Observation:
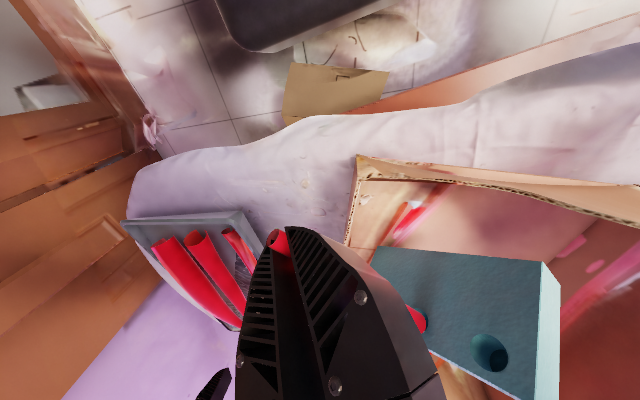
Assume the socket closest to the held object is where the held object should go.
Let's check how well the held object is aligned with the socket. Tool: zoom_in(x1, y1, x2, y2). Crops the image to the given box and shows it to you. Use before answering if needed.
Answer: zoom_in(370, 270, 470, 370)
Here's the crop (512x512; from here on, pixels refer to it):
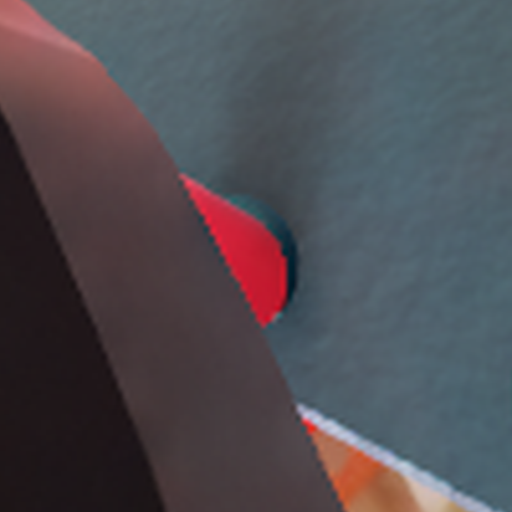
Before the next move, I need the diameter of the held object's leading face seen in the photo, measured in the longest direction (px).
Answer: 128 px
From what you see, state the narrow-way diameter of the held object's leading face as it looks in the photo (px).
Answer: 106 px
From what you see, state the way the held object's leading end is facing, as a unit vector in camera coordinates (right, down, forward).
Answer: [0.69, 0.57, 0.45]
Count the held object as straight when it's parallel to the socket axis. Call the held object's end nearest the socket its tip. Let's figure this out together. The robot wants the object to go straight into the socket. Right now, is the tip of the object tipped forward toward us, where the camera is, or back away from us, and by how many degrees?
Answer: Back away from us, 8 degrees.
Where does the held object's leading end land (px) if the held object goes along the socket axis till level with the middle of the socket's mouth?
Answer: [245, 280]
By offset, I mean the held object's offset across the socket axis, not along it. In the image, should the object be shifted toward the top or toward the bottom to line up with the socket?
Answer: Toward the top
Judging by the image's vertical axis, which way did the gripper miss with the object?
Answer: Down
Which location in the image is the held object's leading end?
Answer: [230, 269]
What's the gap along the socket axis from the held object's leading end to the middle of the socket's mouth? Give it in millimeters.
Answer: 4 mm
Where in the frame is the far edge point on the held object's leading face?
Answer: [182, 235]
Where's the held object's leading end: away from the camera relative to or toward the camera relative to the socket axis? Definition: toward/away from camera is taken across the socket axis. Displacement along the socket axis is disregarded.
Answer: Toward
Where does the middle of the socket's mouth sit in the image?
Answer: [239, 259]
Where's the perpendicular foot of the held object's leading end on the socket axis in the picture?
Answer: [224, 248]
